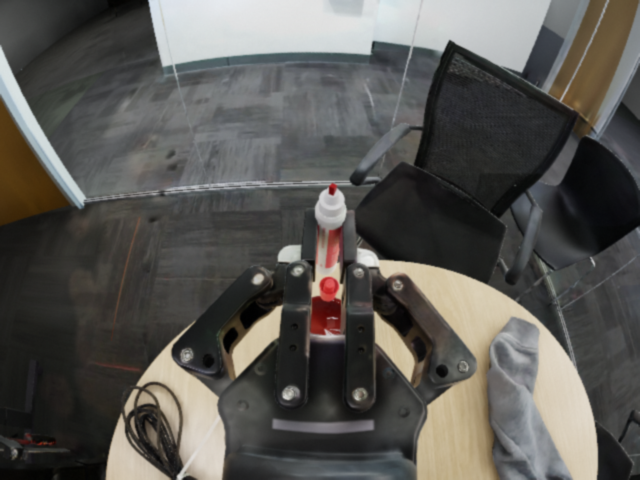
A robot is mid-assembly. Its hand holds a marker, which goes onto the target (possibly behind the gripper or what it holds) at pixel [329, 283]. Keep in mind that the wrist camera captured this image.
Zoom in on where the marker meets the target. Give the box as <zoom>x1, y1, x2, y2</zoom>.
<zoom>270, 210, 370, 310</zoom>
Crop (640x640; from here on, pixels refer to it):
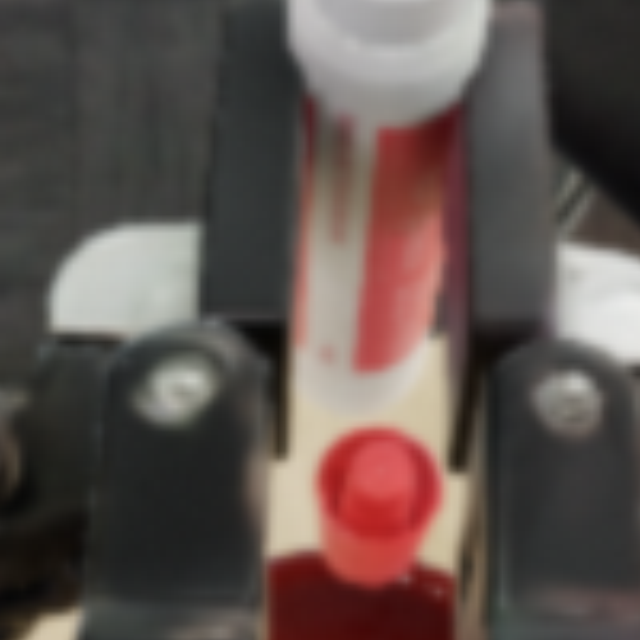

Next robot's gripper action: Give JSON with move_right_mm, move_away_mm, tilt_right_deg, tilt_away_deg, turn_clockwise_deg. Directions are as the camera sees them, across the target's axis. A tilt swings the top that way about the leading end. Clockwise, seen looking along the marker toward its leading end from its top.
{"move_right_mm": 6.1, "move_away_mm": 1.0, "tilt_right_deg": 0, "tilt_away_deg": 9, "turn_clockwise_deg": 0}

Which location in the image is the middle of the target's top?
[382, 468]

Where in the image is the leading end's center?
[352, 349]

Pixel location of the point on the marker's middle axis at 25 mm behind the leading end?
[359, 277]

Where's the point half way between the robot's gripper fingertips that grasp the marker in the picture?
[379, 61]

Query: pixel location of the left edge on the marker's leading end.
[281, 340]

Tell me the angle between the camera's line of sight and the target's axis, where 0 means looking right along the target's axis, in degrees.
25°

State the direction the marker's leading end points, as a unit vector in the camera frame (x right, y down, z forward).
[-0.02, 0.41, 0.91]

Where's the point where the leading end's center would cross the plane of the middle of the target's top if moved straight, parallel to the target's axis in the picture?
[338, 469]
